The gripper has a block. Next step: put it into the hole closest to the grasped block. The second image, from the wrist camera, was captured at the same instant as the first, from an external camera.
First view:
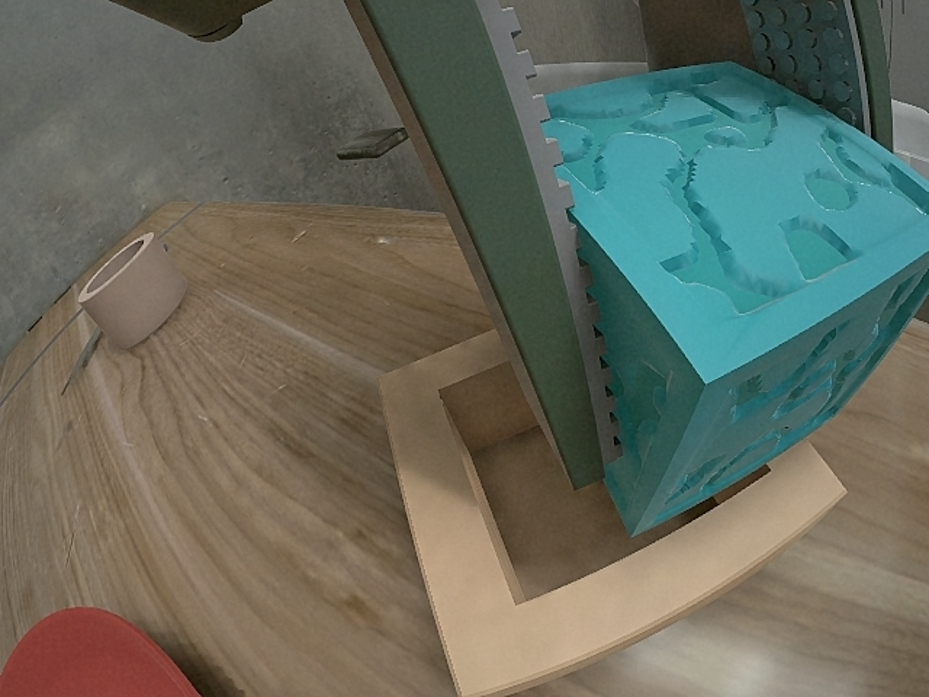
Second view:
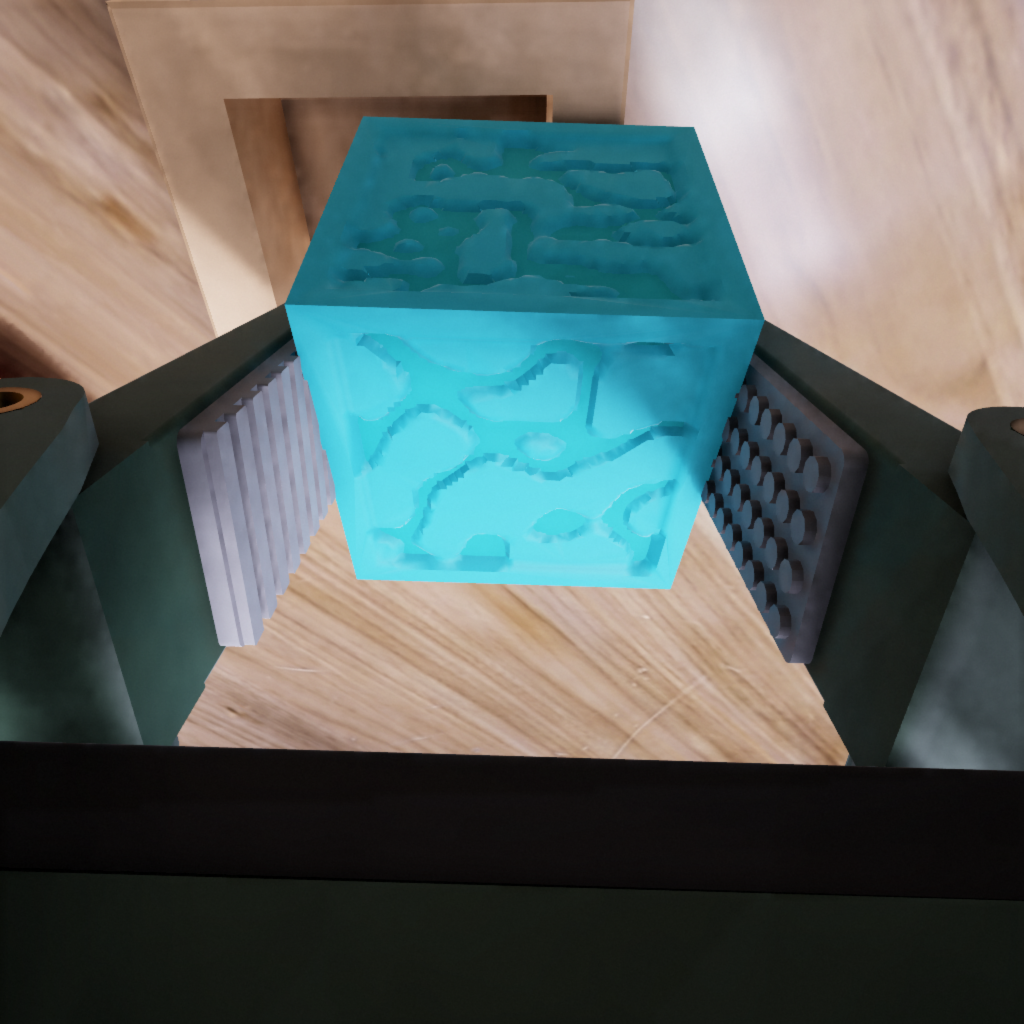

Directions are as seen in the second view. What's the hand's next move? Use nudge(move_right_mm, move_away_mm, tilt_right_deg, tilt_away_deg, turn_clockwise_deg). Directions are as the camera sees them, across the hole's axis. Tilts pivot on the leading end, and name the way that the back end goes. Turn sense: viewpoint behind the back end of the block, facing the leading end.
nudge(-21.1, 4.1, -1, -8, -2)
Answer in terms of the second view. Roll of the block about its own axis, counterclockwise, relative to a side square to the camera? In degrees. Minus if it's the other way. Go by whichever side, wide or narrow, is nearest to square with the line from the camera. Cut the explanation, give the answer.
-1
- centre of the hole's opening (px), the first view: (592, 429)
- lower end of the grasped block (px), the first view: (683, 370)
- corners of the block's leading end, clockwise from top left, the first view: (526, 327), (706, 256), (836, 415), (630, 538)
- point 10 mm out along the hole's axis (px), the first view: (590, 400)
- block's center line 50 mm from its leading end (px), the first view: (733, 140)
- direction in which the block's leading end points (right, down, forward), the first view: [0.24, 0.58, 0.78]
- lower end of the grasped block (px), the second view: (523, 272)
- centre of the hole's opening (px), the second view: (406, 259)
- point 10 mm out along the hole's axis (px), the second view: (399, 282)
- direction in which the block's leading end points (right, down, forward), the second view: [0.02, -0.76, 0.65]
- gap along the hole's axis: 5.7 mm
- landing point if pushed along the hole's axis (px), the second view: (523, 259)
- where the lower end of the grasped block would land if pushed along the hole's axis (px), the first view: (680, 387)
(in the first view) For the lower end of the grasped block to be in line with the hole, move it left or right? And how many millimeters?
left, 17.7 mm
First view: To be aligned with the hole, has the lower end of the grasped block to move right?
no
